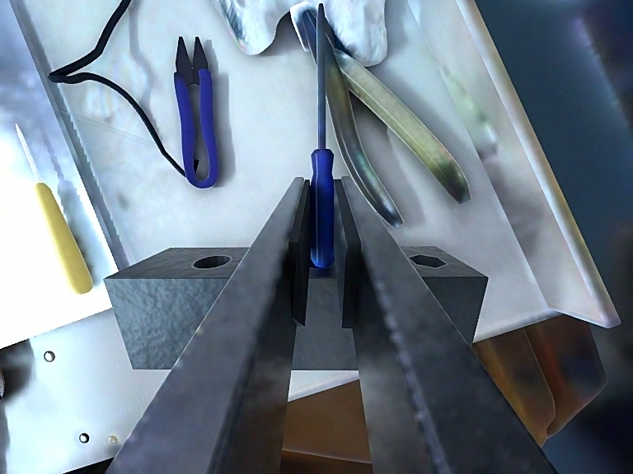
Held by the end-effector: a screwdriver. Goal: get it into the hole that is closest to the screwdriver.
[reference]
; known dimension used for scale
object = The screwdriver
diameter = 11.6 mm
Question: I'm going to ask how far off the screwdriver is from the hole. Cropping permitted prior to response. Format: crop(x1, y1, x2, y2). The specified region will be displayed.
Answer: crop(280, 160, 420, 300)
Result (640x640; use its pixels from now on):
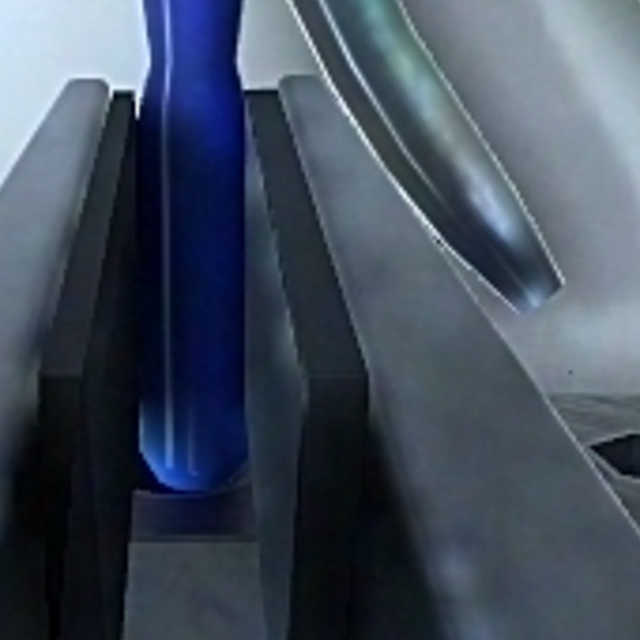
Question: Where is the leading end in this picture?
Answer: [196, 475]
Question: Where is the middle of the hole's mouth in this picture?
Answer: [176, 461]
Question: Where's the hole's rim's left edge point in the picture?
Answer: [99, 462]
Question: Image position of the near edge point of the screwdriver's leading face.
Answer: [196, 495]
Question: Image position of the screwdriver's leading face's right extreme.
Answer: [243, 474]
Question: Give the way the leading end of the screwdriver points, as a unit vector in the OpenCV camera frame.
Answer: [0.01, 0.96, 0.29]
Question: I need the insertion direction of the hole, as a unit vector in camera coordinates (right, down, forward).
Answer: [0.01, 0.96, 0.28]
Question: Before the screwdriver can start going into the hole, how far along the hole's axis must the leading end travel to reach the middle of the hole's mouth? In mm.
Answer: 0.8 mm
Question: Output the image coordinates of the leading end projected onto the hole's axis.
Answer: [176, 455]
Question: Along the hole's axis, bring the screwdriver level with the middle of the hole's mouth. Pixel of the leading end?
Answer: [196, 482]
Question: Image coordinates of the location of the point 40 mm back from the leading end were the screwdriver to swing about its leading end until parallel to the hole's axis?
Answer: [195, 74]
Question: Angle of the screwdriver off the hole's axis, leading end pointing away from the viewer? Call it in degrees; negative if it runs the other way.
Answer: 1
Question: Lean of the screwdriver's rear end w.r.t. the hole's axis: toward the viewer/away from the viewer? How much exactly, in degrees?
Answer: toward, 1 degree
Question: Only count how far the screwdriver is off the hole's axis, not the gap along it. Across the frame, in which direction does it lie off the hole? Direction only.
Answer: right
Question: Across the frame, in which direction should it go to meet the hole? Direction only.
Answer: left
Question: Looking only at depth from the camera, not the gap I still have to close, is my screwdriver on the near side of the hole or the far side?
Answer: It's on the near side.
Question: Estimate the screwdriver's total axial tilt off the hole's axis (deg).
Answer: 1 degree
